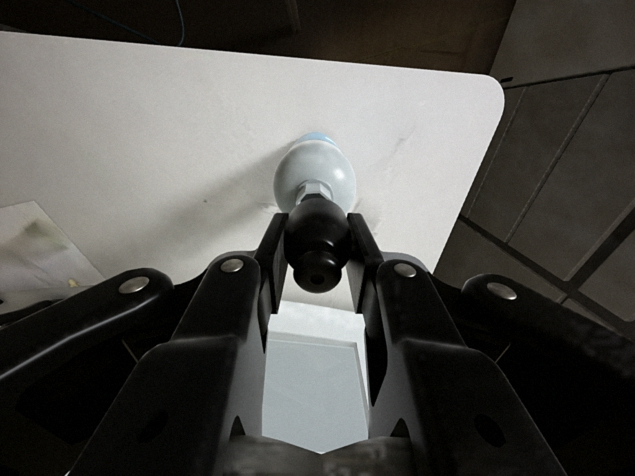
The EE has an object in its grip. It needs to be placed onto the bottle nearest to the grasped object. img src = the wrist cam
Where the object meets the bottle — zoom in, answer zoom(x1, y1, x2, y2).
zoom(260, 160, 400, 300)
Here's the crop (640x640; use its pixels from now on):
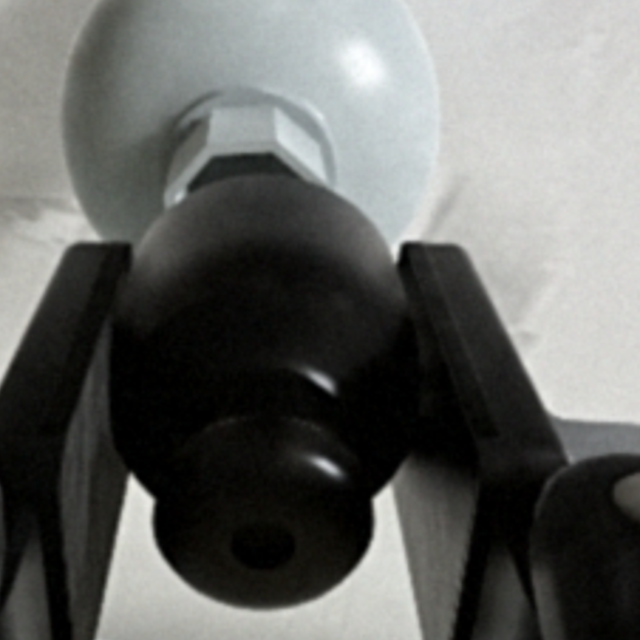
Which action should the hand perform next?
Move the object 1.9 mm left and 3.1 mm to the far side. Then push it straight on.
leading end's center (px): (263, 299)
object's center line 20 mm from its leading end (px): (263, 408)
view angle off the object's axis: 27 degrees
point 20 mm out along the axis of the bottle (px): (246, 288)
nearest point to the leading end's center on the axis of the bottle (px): (245, 326)
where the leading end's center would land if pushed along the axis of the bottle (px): (262, 198)
